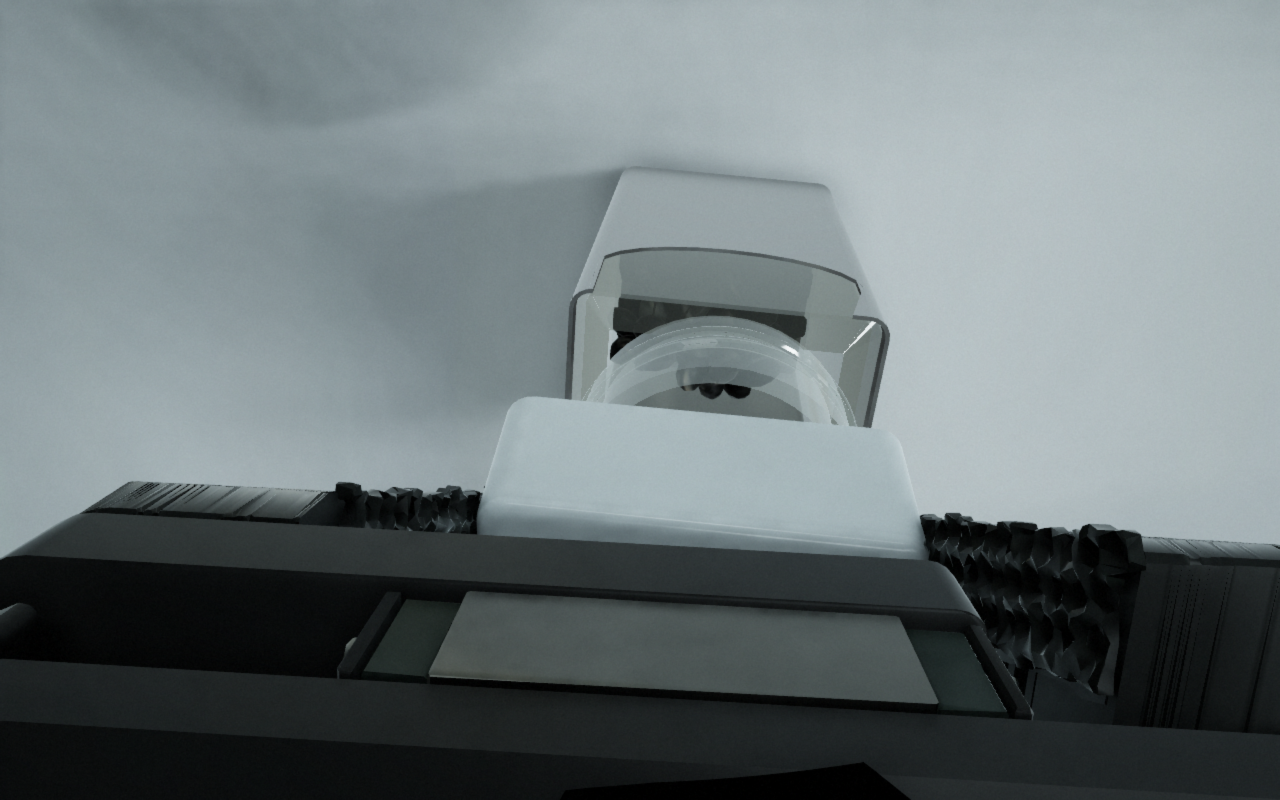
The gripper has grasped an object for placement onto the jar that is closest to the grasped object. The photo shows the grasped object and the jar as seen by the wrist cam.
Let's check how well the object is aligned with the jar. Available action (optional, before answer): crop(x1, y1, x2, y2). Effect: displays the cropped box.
crop(380, 220, 960, 800)
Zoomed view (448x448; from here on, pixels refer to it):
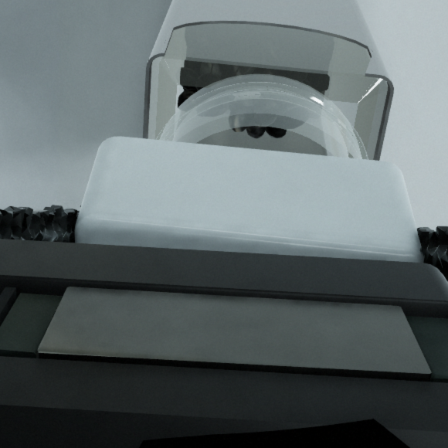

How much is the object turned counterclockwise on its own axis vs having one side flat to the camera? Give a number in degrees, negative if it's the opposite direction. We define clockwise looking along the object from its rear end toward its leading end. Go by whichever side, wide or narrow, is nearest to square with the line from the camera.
-4

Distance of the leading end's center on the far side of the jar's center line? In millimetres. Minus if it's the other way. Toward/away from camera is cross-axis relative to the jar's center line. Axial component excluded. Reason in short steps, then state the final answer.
Leading end at (237,259), jar at (256,217)
Gap along the axis ≈ 12.1 mm
Pushed straight on, it lands at (238,228)
Its miss has a component of 11.5 px away from the camera
Scale that way ≈ 3.72 px/mm
Offset = 11.5 / 3.72 = 3.1 mm
Answer: 3.1

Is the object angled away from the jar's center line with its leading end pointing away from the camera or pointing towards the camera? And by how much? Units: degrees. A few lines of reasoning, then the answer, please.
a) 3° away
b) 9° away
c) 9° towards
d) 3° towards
Leading end at (237,259)
10 mm back along its center line: (235,294)
If it were straight, that would be at (235,288)
The difference has a component of 6.2 px away from the camera
At about 3.98 px/mm, that's 6.2 / 3.98 = 1.6 mm
Its rear end leans asin(1.6 / 10) = 9° that way, so its leading end points towards the camera
Answer: c

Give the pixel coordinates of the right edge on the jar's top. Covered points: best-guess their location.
(373,222)

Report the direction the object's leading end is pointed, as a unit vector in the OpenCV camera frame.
[0.06, -0.58, 0.81]

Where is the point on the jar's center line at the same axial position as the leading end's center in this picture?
(256,248)
